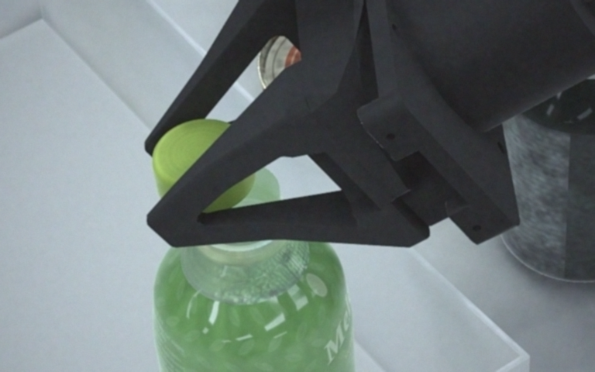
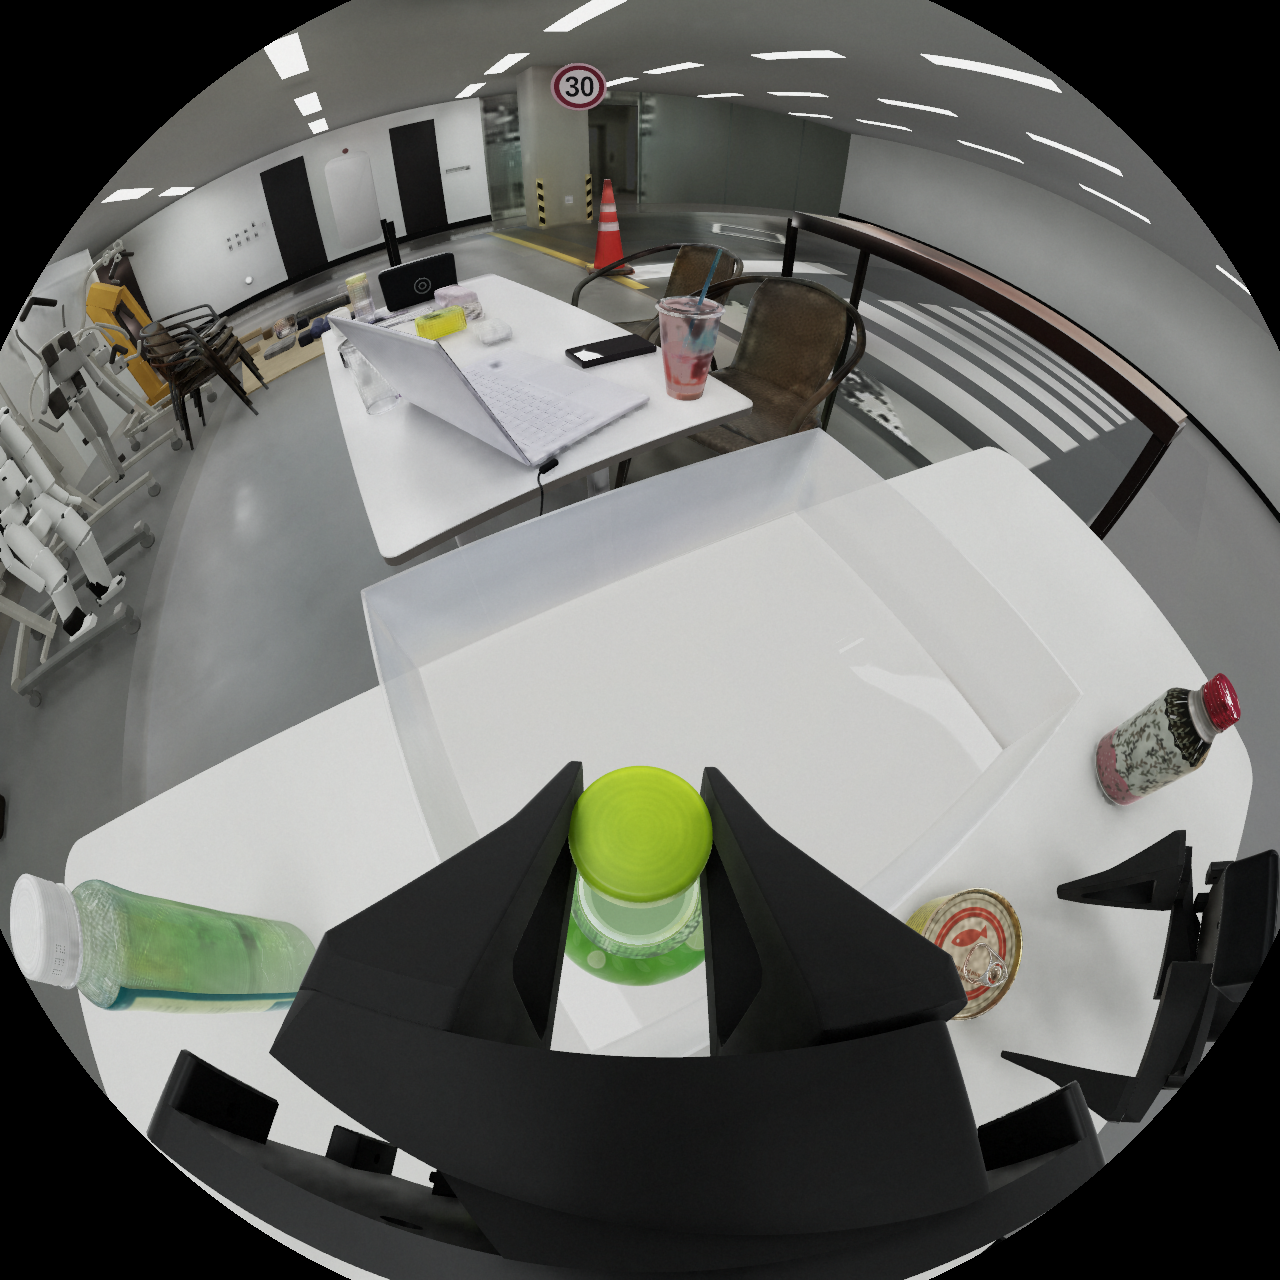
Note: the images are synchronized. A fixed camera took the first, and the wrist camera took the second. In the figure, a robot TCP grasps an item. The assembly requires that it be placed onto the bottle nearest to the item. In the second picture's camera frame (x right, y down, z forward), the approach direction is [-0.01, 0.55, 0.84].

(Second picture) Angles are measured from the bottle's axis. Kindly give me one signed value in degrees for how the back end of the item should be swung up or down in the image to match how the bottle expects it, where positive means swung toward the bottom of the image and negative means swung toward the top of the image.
+3°
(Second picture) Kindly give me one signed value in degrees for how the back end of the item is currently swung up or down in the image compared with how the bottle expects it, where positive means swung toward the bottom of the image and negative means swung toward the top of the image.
-3°
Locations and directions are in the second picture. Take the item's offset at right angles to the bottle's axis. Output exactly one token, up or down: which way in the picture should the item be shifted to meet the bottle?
down
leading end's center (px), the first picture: (205, 178)
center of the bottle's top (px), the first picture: (237, 192)
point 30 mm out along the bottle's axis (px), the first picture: (229, 122)
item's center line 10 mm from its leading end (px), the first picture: (201, 156)
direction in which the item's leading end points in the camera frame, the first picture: [0.12, 0.68, 0.73]
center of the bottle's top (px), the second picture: (638, 884)
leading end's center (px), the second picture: (640, 842)
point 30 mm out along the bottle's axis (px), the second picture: (639, 872)
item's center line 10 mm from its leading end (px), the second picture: (640, 832)
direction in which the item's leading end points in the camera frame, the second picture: [-0.01, 0.59, 0.81]
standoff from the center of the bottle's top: 7.1 mm
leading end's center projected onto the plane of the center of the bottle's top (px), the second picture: (640, 847)
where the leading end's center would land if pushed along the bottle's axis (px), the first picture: (207, 195)
